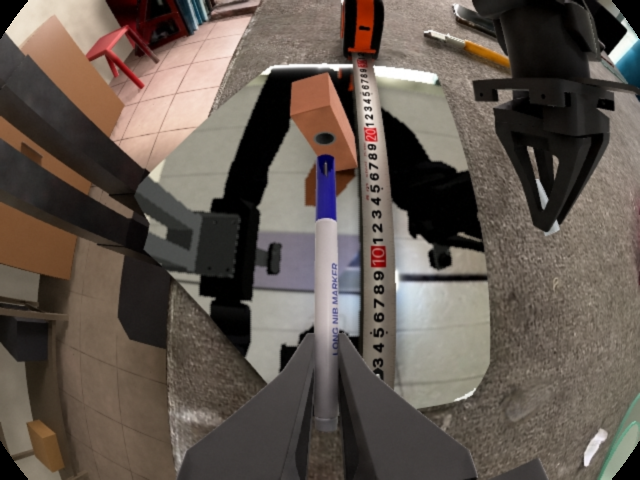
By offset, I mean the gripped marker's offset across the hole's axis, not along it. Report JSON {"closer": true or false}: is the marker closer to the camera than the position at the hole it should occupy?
{"closer": true}
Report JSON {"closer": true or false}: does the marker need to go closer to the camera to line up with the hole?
{"closer": false}
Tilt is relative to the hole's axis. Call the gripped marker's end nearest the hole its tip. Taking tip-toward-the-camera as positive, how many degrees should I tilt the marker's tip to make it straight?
6 degrees
